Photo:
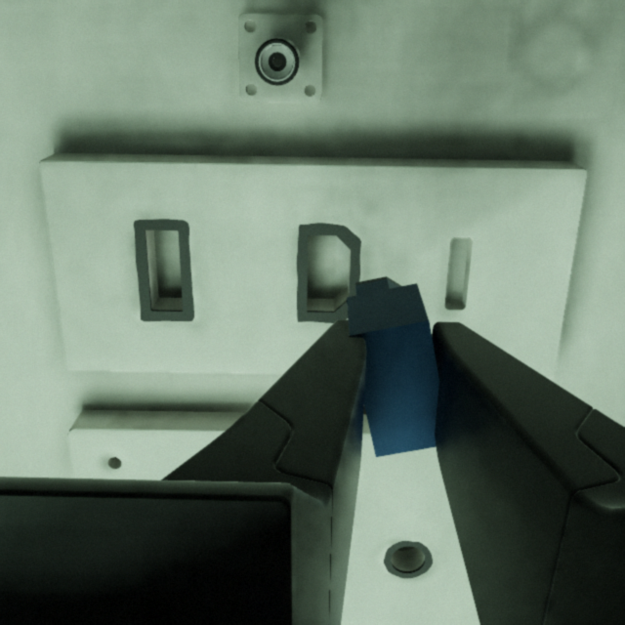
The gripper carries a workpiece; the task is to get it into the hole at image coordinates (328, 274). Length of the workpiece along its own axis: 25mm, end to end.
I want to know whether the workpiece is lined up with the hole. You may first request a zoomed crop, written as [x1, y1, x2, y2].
[230, 150, 480, 400]
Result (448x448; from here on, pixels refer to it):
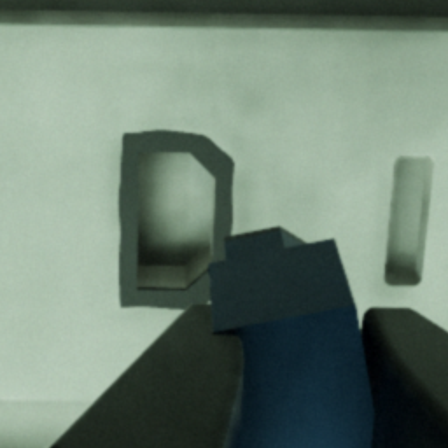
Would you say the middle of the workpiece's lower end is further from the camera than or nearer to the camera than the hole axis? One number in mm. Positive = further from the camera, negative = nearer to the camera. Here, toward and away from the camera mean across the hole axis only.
0
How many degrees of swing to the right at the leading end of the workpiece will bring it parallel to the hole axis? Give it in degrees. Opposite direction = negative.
-1
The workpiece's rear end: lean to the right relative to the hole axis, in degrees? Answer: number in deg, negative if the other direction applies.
-1
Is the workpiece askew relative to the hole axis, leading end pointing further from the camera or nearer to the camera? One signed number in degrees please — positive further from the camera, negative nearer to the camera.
0
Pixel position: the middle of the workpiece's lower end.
[283, 308]
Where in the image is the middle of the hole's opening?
[175, 223]
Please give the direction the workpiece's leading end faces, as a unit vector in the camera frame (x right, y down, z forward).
[0.03, -0.39, 0.92]
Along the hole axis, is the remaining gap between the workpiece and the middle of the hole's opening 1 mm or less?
No
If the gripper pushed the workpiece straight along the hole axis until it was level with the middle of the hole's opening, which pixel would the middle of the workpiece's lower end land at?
[259, 207]
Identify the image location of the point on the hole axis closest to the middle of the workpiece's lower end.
[180, 326]
